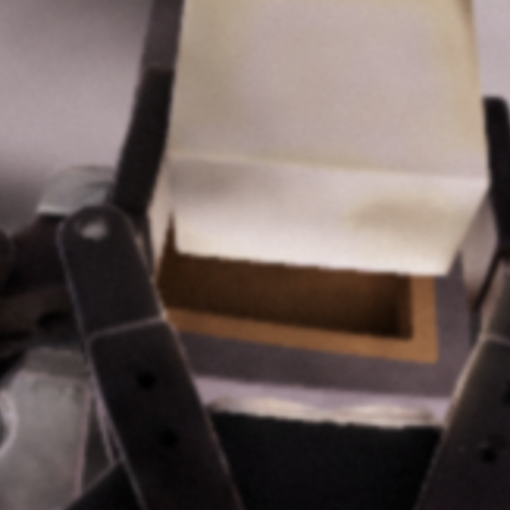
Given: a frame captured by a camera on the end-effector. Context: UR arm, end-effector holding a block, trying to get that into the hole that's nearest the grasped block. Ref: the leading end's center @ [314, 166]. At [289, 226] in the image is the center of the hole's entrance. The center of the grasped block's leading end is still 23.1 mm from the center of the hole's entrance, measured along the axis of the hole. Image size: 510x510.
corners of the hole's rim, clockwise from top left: [177, 117], [409, 152], [412, 340], [150, 309]
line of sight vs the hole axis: 29 degrees
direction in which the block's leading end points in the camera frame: [-0.15, 0.58, 0.80]
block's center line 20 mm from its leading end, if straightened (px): [336, 114]
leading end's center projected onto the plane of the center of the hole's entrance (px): [293, 217]
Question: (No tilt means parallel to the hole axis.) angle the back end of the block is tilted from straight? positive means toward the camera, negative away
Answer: +5°
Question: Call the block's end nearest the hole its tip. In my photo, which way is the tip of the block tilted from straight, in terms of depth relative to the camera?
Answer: Away from the camera
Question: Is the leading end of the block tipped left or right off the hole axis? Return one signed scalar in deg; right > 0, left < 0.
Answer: 6
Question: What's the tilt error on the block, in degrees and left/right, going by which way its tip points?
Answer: 6° right
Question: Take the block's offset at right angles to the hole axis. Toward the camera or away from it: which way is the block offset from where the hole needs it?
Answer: Away
